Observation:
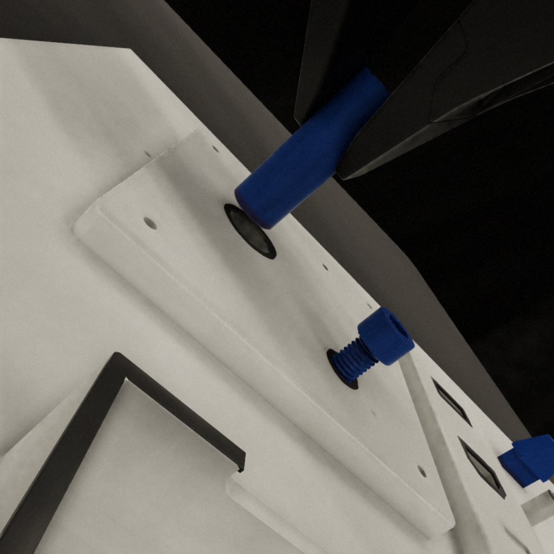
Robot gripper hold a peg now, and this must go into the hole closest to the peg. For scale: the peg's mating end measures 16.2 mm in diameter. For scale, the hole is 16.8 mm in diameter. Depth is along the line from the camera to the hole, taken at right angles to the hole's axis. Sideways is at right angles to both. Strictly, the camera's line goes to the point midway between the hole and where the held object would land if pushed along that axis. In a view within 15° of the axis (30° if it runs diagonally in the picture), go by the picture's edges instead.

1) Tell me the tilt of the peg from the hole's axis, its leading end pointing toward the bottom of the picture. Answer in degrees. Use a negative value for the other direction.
-1

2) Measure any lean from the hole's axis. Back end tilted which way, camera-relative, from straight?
Toward the camera.

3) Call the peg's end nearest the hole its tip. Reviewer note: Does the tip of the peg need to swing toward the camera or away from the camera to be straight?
The tip needs to swing 2° toward the camera.

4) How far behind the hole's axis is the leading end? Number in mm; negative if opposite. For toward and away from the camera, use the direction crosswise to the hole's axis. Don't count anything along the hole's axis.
+2.3

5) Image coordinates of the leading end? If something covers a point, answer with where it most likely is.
(252, 209)

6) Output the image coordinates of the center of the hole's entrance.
(250, 231)

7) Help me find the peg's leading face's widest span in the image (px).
54 px

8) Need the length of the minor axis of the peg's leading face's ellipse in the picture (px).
15 px

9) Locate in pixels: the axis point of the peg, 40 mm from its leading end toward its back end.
(356, 116)

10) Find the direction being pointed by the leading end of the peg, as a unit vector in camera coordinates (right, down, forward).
[-0.73, 0.60, 0.33]

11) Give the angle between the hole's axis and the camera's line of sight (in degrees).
74°

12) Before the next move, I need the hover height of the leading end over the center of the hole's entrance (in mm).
4.2 mm

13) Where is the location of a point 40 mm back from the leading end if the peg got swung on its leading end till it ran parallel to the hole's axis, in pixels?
(354, 114)

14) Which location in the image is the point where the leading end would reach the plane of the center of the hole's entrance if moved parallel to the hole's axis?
(242, 219)
